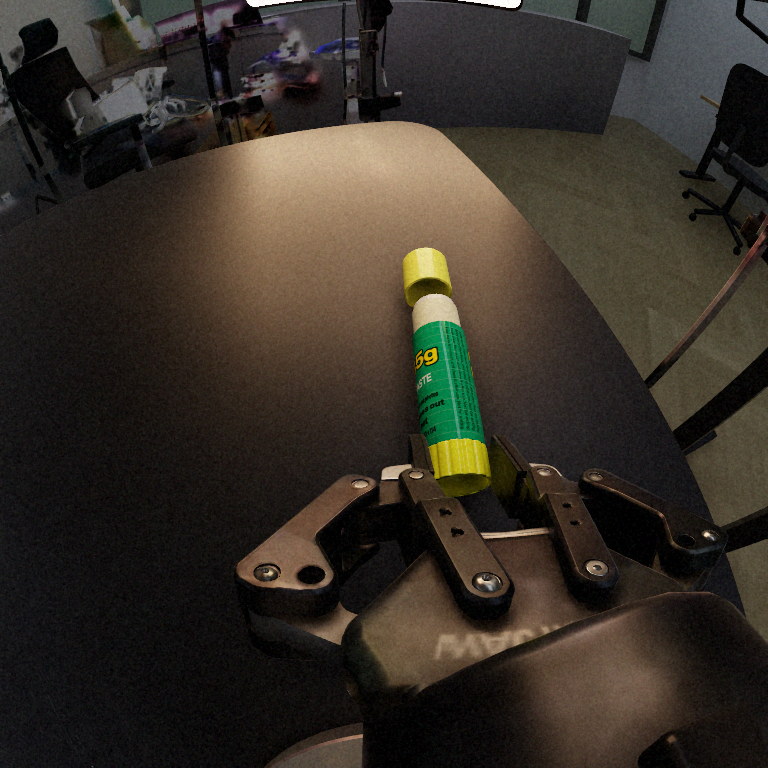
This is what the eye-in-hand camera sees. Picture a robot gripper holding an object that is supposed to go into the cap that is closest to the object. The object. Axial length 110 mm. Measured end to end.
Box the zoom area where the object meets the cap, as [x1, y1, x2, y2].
[320, 220, 550, 450]
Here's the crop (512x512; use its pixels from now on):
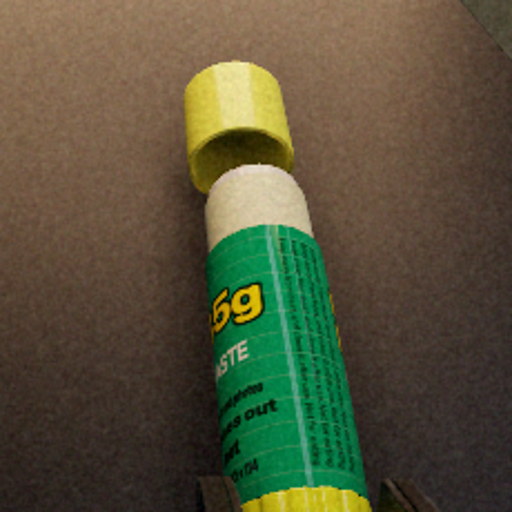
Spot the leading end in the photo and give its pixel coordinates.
(253, 197)
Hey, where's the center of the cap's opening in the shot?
(241, 166)
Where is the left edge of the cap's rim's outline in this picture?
(192, 172)
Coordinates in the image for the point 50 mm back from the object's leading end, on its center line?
(276, 347)
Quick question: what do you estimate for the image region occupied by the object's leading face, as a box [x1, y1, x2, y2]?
[207, 162, 298, 229]
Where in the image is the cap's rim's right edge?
(290, 160)
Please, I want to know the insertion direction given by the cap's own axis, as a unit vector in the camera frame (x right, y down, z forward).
[-0.02, -0.85, 0.53]
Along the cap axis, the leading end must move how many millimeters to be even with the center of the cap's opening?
14.2 mm
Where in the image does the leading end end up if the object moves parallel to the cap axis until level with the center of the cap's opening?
(248, 159)
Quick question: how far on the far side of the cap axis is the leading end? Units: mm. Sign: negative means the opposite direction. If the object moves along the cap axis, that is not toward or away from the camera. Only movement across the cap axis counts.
-2.3
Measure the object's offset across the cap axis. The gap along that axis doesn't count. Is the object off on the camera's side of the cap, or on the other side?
the camera's side
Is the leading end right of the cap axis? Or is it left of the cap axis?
right
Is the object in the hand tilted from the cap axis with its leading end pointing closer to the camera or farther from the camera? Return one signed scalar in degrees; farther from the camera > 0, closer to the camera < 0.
3
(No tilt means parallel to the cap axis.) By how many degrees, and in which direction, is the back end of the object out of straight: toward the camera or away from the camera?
3°, toward the camera
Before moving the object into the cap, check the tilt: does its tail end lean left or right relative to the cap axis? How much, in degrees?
right, 1°
